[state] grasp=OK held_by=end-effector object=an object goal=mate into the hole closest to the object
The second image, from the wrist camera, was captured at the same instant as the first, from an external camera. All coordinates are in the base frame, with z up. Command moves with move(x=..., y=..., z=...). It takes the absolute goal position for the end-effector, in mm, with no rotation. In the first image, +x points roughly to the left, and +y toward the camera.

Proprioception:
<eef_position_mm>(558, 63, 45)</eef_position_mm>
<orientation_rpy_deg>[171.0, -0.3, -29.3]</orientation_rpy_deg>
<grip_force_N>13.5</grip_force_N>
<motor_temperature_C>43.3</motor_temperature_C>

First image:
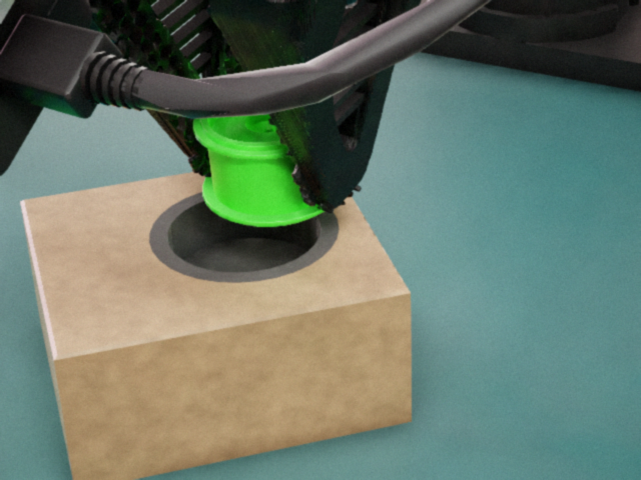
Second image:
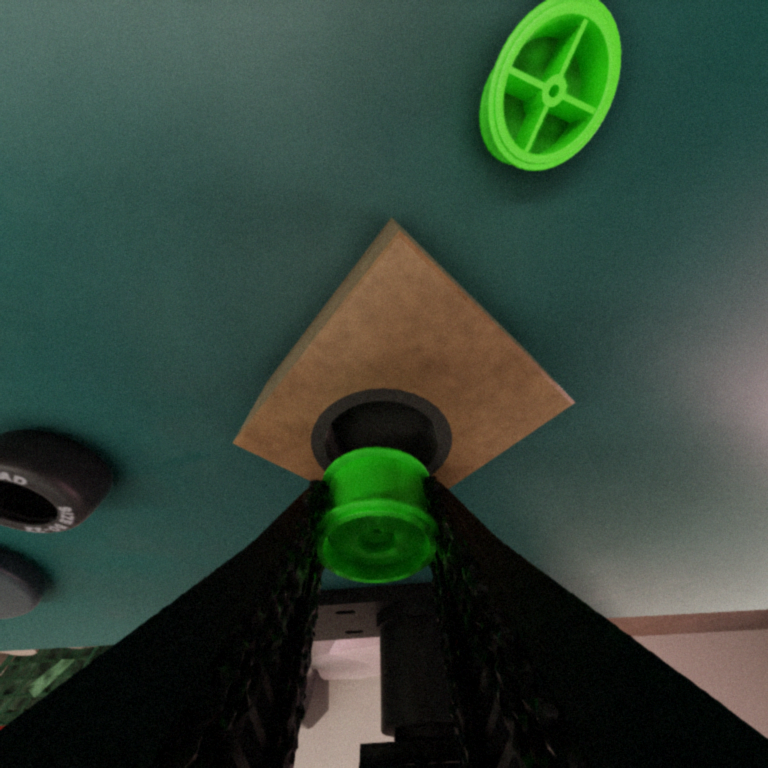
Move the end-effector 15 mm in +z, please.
move(x=558, y=63, z=60)
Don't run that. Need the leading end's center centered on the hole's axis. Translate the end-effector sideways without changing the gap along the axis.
move(x=565, y=71, z=45)
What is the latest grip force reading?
13.5 N
